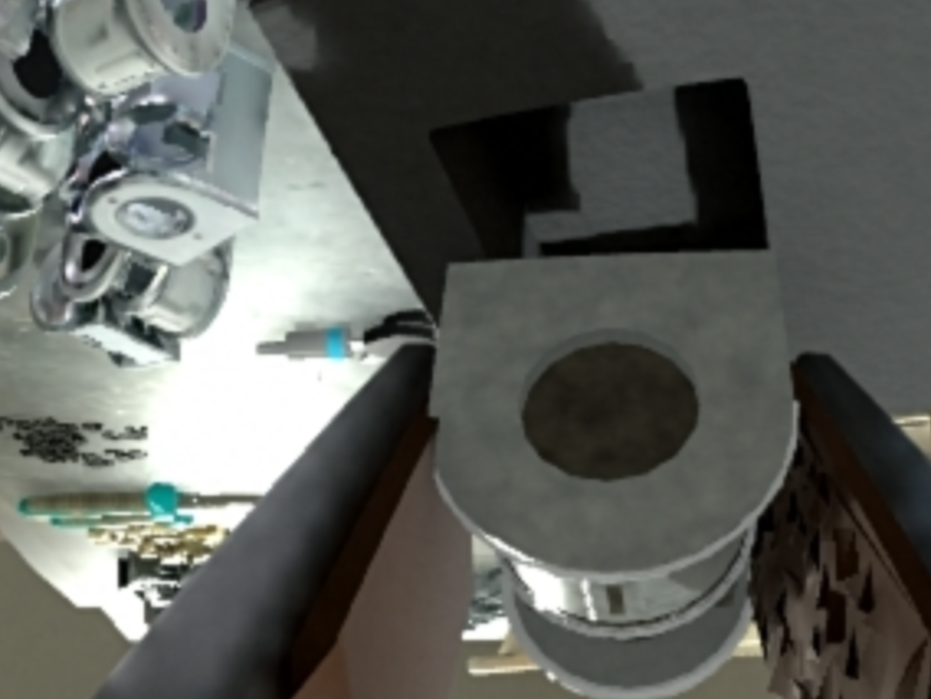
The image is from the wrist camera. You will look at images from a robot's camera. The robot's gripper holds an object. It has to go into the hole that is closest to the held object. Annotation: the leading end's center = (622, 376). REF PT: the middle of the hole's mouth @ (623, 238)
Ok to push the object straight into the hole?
No. Turn the object 9° counterclockwise, as seen from its rear end. Then guide it straight in.
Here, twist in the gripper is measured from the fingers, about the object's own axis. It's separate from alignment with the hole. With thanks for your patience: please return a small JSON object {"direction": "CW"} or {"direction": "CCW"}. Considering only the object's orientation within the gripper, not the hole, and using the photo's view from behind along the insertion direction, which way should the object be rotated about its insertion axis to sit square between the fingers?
{"direction": "CW"}
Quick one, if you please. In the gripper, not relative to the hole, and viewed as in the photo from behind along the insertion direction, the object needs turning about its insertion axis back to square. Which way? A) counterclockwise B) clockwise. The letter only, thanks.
B
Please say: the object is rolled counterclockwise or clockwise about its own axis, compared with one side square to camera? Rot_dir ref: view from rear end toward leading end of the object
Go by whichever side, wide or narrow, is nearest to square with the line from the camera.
counterclockwise
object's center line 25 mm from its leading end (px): (622, 608)
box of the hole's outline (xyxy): [425, 76, 780, 359]
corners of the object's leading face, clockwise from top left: (448, 264), (774, 250), (748, 462), (513, 468)
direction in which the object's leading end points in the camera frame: [0.02, -0.89, 0.45]
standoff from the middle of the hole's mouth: 19.5 mm
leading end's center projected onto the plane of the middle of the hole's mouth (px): (624, 240)
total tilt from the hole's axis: 2°
